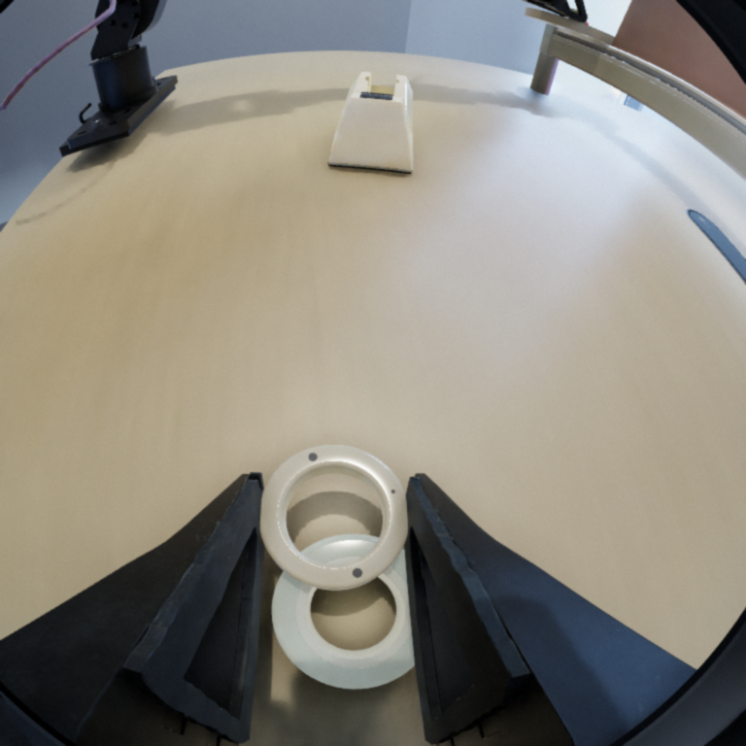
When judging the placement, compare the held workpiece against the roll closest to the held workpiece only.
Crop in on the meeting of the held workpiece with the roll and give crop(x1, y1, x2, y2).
crop(90, 286, 550, 746)
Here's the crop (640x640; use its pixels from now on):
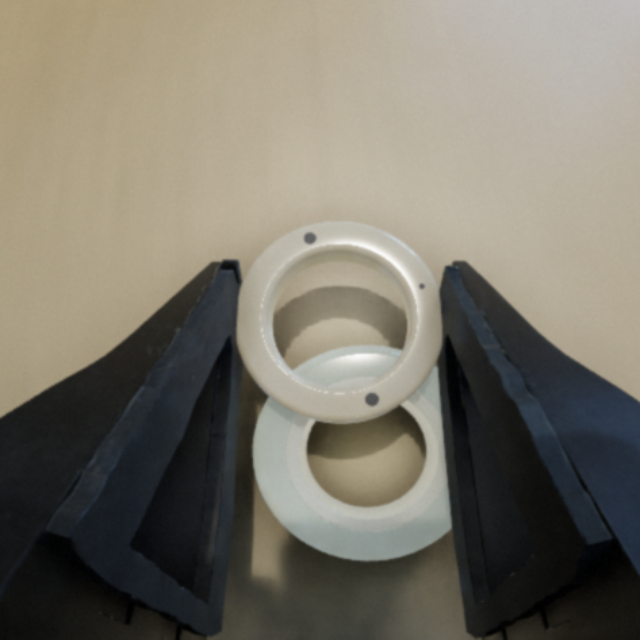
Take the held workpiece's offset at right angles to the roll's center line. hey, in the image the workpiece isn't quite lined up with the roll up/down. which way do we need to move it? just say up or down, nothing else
down
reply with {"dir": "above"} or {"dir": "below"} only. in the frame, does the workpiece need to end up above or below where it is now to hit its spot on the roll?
{"dir": "below"}
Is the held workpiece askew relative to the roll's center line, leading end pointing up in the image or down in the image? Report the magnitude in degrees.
0.5° down
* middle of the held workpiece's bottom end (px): (339, 325)
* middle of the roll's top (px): (369, 454)
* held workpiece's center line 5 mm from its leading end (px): (339, 320)
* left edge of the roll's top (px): (251, 447)
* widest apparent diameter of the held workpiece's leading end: 197 px
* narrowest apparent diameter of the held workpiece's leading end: 187 px
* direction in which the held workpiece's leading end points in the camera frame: [-0.07, 0.56, 0.82]
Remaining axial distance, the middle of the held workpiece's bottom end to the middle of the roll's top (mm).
Unclear from nearly end-on: probably 0 to 4 mm. A side view would settle it.
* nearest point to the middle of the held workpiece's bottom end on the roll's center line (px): (369, 454)
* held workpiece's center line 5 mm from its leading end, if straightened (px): (339, 320)
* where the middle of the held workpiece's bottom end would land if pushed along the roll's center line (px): (340, 326)
